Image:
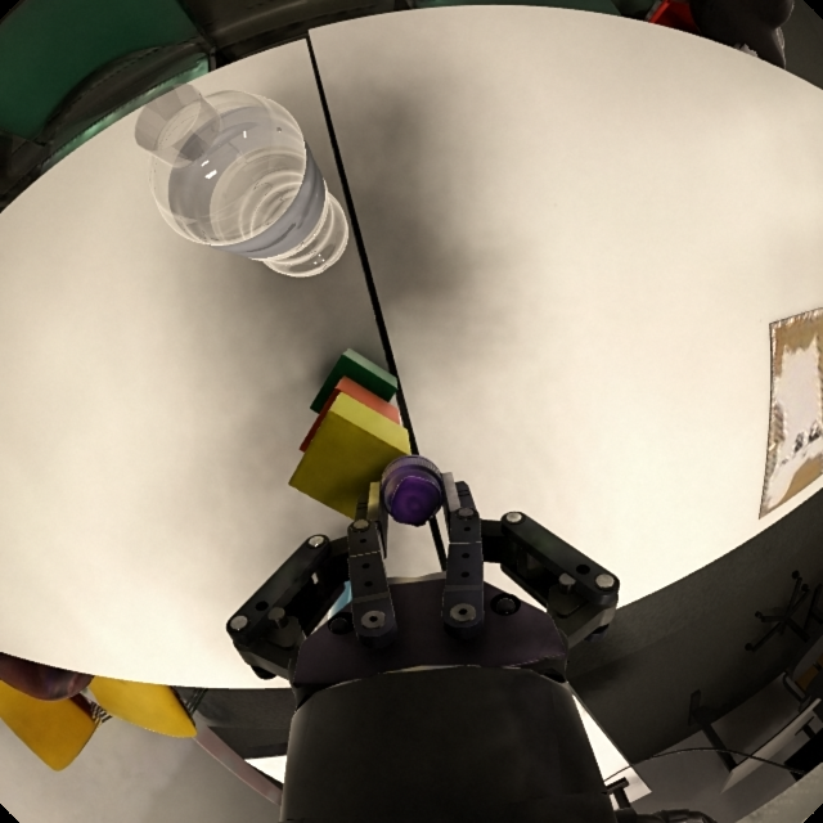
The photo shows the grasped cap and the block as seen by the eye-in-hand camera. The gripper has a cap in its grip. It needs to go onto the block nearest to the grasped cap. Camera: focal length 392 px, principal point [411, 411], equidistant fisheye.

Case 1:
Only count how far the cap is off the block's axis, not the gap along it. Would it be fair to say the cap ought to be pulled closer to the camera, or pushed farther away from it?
pulled
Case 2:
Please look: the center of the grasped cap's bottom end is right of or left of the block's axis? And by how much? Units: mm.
Right, 34.0 mm
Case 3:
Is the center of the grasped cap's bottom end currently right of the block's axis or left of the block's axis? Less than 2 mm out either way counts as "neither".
Right
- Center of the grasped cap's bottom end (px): [411, 483]
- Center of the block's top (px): [347, 471]
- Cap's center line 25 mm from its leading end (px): [413, 502]
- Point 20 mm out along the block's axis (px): [343, 487]
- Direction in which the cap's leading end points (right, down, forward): [-0.02, -0.16, 0.99]
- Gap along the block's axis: 5.5 mm
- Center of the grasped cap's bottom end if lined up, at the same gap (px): [346, 476]
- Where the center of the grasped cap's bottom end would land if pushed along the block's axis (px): [411, 479]
